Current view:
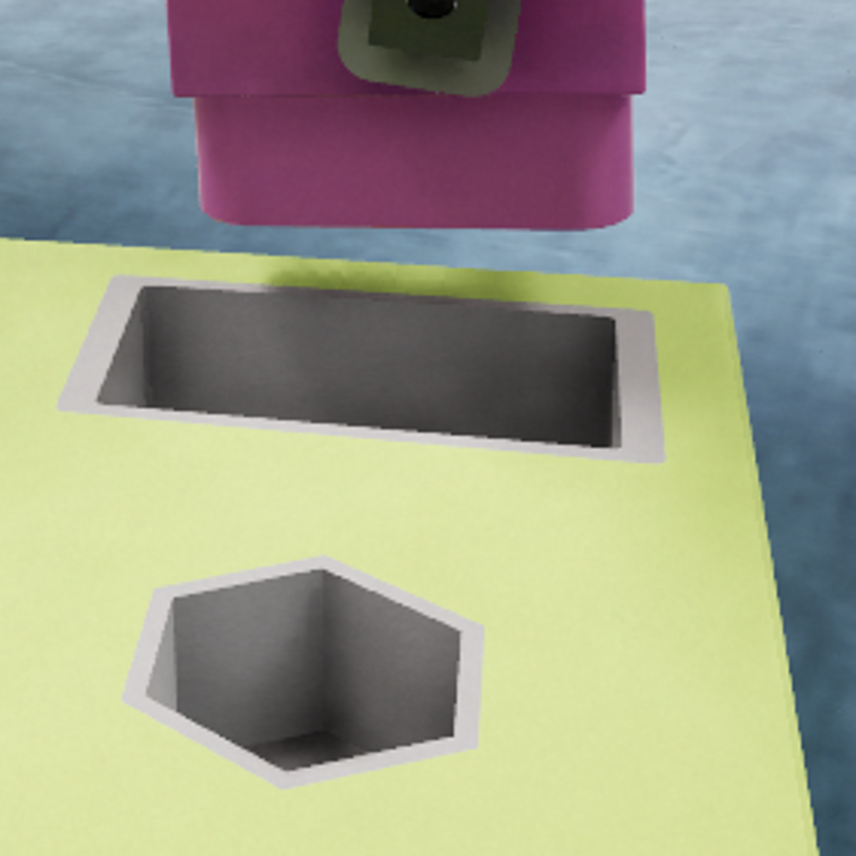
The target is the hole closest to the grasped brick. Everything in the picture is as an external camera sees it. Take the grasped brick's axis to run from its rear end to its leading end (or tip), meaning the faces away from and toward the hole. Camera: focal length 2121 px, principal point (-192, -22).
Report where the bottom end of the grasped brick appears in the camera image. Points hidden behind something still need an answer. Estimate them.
(412, 194)
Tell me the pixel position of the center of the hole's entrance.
(359, 359)
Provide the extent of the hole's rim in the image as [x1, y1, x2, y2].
[93, 284, 622, 450]
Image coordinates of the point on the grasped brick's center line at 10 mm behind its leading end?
(409, 128)
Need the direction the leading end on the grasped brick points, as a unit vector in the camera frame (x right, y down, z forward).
[0.11, 0.97, 0.23]
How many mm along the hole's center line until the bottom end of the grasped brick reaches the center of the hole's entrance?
18.1 mm
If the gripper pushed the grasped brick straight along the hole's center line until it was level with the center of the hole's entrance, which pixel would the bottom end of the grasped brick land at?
(412, 308)
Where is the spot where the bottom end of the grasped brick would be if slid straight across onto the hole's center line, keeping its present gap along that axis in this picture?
(359, 241)
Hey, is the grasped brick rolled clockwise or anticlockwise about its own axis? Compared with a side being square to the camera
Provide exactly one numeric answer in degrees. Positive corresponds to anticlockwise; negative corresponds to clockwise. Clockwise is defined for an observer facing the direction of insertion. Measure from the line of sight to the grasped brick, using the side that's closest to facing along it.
-4
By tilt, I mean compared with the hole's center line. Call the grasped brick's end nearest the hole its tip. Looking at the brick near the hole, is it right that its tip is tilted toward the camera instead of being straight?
Yes
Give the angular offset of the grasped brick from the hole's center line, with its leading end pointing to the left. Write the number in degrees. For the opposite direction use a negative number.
-2
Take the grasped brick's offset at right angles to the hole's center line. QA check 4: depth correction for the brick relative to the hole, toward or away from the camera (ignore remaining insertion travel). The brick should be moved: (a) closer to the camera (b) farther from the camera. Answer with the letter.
a
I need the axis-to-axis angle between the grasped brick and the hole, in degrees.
5
